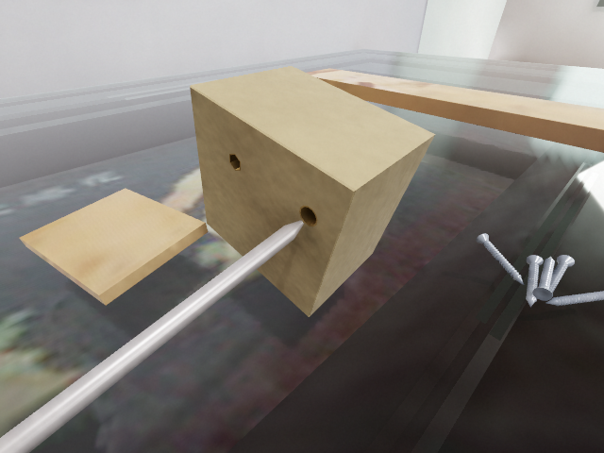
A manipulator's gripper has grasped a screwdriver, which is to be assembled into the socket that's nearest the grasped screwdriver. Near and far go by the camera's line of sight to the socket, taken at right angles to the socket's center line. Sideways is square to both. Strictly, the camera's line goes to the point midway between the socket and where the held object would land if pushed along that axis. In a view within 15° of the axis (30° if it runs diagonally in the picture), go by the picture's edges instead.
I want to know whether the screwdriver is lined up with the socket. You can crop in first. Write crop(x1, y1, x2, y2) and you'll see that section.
crop(230, 180, 340, 290)
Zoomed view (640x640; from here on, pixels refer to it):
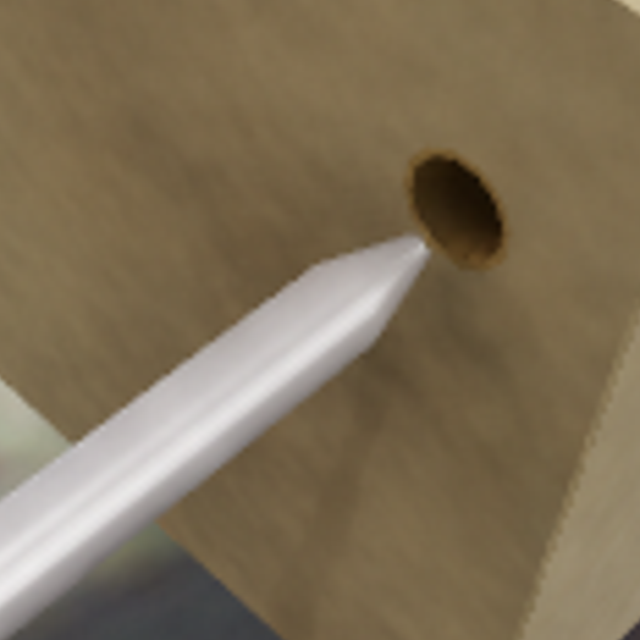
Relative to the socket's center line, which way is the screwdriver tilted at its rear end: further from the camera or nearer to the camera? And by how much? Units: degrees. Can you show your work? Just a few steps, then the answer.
Leading end at (416, 248)
20 mm back along its center line: (139, 462)
If it were straight, that would be at (134, 441)
The difference has a component of 9.2 px further from the camera
At about 9.0 px/mm, that's 9.2 / 9.0 = 1.0 mm
Its rear end leans asin(1.0 / 20) = 3° that way, so its leading end points nearer to the camera
Final answer: Further, 3 degrees
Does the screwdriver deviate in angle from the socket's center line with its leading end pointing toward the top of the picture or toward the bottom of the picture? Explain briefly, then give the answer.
Leading end at (416, 248)
20 mm back along its center line: (139, 462)
If it were straight, that would be at (134, 441)
The difference has a component of 19.7 px toward the bottom of the picture
At about 21.11 px/mm, that's 19.7 / 21.11 = 0.9 mm
Its rear end leans asin(0.9 / 20) = 3° that way, so its leading end points toward the top of the picture
Final answer: Up
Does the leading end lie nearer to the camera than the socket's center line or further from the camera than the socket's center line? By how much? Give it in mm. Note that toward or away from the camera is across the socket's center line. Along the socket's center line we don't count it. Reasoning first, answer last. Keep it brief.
Leading end at (416, 248), socket at (456, 210)
Gap along the axis ≈ 0.9 mm
Pushed straight in, it lands at (427, 241)
Its miss has a component of 41.3 px further from the camera
Scale that way ≈ 11.38 px/mm
Offset = 41.3 / 11.38 = 3.6 mm
Final answer: Further, 3.6 mm
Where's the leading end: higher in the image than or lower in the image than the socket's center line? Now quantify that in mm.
Lower, 0.5 mm
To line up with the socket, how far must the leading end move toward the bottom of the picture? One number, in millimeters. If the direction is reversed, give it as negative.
-0.5
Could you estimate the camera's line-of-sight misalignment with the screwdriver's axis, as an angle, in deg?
57 degrees
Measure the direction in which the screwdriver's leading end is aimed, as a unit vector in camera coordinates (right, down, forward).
[0.66, -0.52, 0.55]
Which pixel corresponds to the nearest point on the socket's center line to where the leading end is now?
(445, 217)
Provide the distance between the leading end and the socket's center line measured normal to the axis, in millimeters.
3.7 mm
